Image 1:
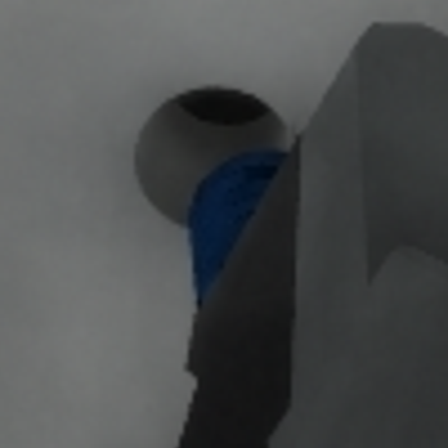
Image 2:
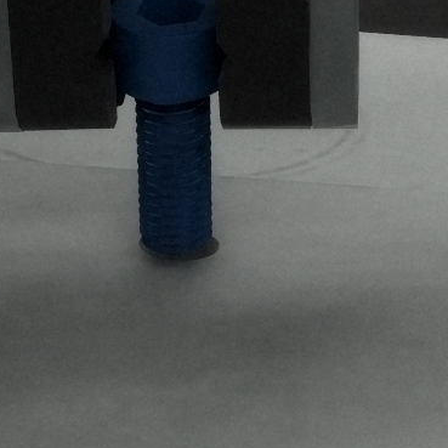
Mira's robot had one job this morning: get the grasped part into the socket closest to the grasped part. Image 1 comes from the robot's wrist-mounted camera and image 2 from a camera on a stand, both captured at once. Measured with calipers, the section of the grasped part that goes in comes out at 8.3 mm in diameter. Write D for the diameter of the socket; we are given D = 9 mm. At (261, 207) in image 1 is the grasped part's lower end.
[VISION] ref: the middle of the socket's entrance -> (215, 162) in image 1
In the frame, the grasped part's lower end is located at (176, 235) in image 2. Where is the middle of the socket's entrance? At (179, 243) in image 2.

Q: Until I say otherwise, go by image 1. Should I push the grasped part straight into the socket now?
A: No. Tilt the grasped part's back end 8° left and 7° closer to the camera, pivoting on its leading end. Shift the grasped part 3 mm left and 1 mm closer to the camera. Then slide it straight in.
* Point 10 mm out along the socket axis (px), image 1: (202, 255)
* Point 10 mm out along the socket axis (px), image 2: (183, 162)
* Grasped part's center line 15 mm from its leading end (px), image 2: (172, 119)
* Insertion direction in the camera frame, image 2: [-0.08, 0.96, 0.28]
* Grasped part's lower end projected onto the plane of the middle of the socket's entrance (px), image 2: (175, 254)
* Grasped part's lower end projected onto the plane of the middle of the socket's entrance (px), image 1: (262, 186)
